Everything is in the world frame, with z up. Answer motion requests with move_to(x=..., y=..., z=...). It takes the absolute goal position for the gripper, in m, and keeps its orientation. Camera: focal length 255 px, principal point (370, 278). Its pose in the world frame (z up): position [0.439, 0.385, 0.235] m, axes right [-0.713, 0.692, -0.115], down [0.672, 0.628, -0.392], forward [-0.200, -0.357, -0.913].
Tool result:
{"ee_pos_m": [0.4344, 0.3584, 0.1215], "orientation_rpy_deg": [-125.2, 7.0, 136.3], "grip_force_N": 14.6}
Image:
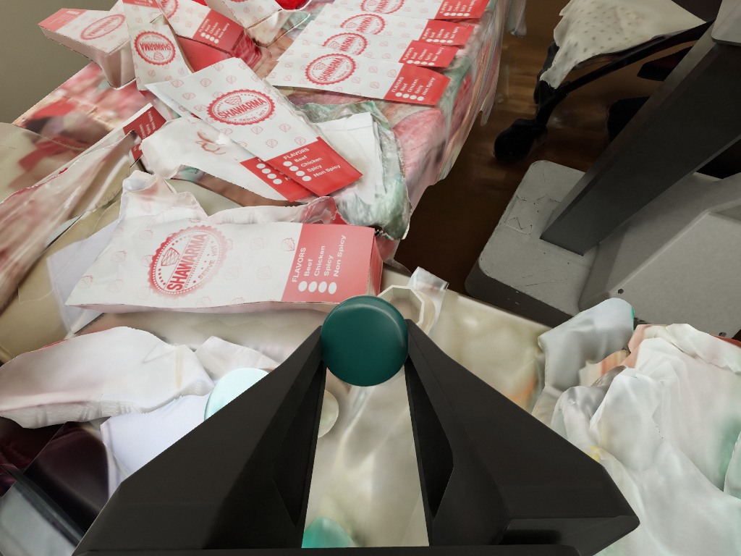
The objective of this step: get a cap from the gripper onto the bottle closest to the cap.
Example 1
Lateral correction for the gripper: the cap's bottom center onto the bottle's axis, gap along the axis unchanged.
move_to(x=0.4105, y=0.3574, z=0.1215)
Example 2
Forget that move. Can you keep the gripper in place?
move_to(x=0.4344, y=0.3584, z=0.1215)
